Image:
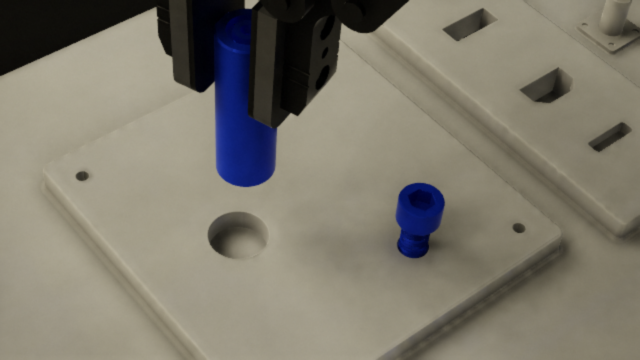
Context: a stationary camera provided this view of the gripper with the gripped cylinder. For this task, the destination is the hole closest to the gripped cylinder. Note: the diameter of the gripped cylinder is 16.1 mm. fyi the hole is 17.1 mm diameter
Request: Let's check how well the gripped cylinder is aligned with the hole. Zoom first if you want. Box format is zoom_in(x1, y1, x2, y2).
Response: zoom_in(90, 0, 410, 320)
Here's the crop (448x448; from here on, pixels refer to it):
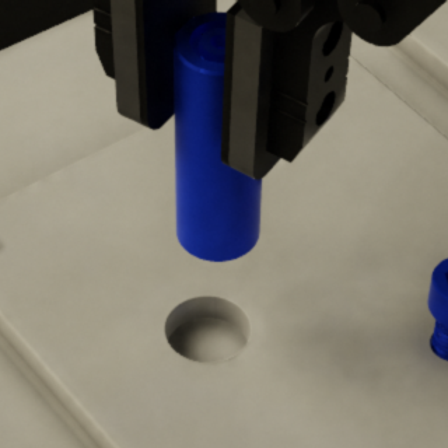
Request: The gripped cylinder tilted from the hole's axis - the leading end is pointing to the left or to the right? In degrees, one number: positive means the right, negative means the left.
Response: 1
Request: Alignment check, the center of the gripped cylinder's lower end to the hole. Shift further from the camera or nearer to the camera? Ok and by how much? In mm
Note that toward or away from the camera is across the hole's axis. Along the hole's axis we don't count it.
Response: 2.6 mm nearer
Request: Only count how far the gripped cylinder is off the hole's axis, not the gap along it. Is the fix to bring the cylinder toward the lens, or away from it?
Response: Toward the lens, 2.6 mm.
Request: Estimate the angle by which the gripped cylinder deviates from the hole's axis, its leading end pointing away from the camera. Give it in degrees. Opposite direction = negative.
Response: 1
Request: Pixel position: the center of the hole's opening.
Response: [208, 328]
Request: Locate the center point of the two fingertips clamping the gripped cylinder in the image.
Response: [218, 89]
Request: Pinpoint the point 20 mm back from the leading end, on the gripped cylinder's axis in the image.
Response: [218, 159]
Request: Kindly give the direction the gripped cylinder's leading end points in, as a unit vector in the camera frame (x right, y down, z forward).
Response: [-0.05, 0.65, 0.76]
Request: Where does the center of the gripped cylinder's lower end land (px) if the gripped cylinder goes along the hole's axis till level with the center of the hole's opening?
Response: [215, 318]
